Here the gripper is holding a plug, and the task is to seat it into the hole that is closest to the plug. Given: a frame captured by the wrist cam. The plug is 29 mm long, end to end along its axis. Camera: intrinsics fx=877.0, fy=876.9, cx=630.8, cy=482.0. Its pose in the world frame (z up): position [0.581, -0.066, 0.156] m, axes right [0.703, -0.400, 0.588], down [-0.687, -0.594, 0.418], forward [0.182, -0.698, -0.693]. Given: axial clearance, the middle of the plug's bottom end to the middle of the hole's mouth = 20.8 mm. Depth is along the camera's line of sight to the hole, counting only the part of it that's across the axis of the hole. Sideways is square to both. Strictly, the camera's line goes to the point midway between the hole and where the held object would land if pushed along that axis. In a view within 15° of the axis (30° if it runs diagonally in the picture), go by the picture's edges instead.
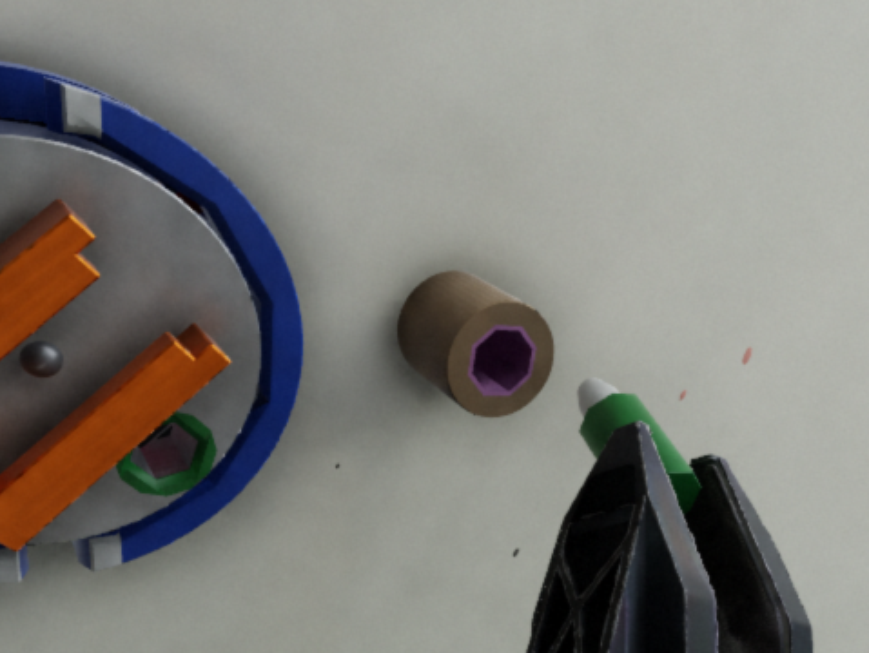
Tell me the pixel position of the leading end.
(589, 388)
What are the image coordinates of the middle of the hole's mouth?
(502, 361)
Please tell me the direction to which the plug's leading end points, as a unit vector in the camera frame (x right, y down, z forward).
[-0.43, -0.65, 0.63]
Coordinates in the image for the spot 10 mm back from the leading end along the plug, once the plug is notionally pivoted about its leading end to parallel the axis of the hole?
(623, 409)
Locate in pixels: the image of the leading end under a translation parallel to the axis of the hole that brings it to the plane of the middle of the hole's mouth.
(527, 350)
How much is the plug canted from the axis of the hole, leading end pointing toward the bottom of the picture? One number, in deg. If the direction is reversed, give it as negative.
-16
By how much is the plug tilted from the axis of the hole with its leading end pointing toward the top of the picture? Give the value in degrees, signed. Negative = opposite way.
16
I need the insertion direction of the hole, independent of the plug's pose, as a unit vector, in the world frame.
[0.00, 0.00, -1.00]
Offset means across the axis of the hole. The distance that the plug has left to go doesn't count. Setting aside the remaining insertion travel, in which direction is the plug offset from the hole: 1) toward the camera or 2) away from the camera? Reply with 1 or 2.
2
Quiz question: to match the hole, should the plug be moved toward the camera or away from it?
Toward it
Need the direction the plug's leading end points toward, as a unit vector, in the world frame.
[0.26, 0.12, -0.96]
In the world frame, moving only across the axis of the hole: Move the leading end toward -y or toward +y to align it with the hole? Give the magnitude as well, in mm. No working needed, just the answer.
+y, 2 mm
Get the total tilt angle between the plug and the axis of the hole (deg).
16 deg
